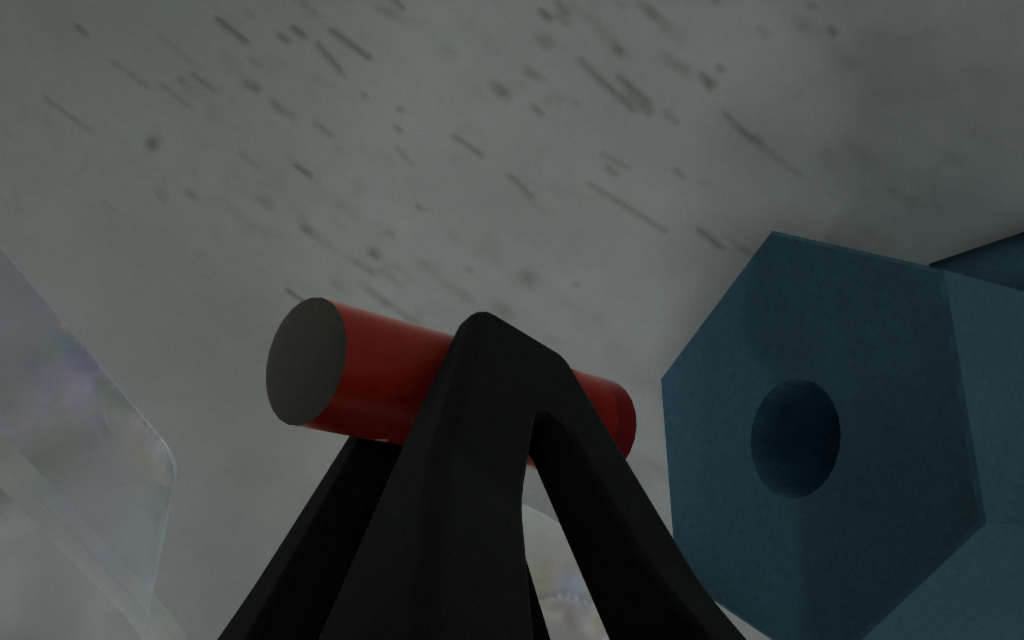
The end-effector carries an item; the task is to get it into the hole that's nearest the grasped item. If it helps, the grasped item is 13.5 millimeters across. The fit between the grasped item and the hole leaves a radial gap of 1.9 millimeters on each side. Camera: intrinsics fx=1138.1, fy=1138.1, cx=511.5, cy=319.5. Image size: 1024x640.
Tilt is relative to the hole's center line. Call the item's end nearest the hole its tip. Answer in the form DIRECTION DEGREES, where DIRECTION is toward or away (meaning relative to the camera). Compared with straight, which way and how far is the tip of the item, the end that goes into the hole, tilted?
away 13.8
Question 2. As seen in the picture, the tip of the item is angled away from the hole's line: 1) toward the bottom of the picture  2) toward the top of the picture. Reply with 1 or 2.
1
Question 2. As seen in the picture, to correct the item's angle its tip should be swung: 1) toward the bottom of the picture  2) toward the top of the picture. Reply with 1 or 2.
2
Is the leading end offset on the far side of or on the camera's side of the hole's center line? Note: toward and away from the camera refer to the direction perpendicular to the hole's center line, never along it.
Far side
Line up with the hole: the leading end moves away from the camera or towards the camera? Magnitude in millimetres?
4.9 mm towards
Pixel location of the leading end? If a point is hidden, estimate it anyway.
(601, 429)
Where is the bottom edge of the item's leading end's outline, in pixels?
(592, 480)
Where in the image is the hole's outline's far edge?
(751, 432)
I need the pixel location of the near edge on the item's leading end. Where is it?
(641, 436)
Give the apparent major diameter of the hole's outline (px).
120
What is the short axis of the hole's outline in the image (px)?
89
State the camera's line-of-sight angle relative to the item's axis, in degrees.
39.6
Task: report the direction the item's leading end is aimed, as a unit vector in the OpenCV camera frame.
[0.68, 0.21, 0.70]
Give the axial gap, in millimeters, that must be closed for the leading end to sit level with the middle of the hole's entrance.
31.0 mm
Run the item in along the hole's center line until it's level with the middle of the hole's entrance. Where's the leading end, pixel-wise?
(767, 451)
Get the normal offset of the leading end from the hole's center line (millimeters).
5.4
